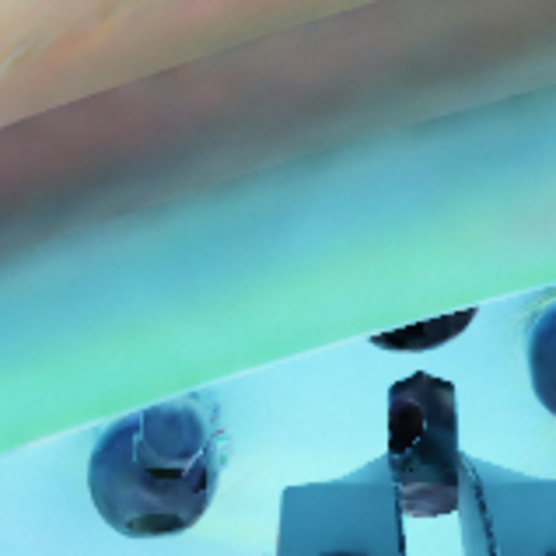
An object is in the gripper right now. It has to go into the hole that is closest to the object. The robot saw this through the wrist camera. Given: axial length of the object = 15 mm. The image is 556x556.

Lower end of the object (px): [420, 375]
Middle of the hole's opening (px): [417, 329]
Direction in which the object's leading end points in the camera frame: [-0.02, -0.73, 0.68]
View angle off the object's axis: 63 degrees
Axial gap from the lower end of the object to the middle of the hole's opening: 3.2 mm
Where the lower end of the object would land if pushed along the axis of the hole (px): [417, 350]
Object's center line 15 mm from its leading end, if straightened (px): [438, 496]
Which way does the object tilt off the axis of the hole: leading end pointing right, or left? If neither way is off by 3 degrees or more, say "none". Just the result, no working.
Right
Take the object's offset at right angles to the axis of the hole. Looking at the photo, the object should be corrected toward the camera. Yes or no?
Yes
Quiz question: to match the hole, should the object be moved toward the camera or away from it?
Toward it
